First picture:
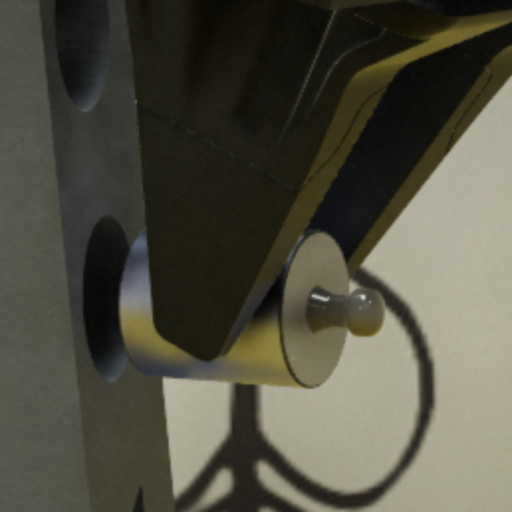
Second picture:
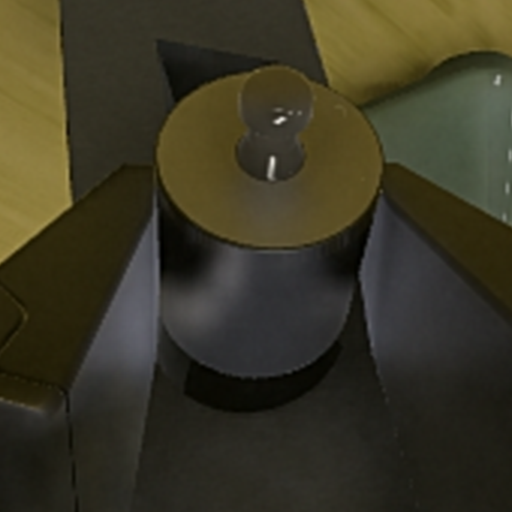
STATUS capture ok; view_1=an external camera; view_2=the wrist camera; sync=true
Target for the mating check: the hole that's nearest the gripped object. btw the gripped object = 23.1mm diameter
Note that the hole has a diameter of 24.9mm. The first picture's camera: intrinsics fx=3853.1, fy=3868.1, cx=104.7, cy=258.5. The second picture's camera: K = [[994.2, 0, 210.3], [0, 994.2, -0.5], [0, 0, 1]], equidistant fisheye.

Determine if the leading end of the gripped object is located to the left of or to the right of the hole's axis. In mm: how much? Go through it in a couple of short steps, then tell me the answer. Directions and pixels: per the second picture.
Leading end at (253, 293), hole at (248, 322)
Gap along the axis ≈ 7.7 mm
Pushed straight in, it lands at (260, 320)
Its miss has a component of 12.1 px to the right
Scale that way ≈ 7.92 px/mm
Offset = 12.1 / 7.92 = 1.5 mm
=> right, 1.5 mm
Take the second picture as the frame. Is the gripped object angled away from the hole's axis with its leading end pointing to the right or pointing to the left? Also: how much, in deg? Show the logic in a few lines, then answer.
Leading end at (253, 293)
30 mm back along its center line: (272, 133)
If it were straight, that would be at (213, 149)
The difference has a component of 61.4 px to the right
At about 10.4 px/mm, that's 61.4 / 10.4 = 5.9 mm
Its tail end leans asin(5.9 / 30) = 11° that way, so its leading end points to the left
=> left, 11°
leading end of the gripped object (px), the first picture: (155, 299)
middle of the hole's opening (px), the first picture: (109, 298)
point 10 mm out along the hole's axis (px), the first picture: (173, 297)
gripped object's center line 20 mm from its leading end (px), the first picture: (274, 306)
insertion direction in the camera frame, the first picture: [-0.95, 0.02, 0.32]
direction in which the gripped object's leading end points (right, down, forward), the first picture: [-0.87, -0.05, 0.49]
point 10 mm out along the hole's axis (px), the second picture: (237, 285)
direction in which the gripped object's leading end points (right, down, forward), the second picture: [-0.03, 0.74, 0.67]
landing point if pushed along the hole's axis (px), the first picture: (106, 300)
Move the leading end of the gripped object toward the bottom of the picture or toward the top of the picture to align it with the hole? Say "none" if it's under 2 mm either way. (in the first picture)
none
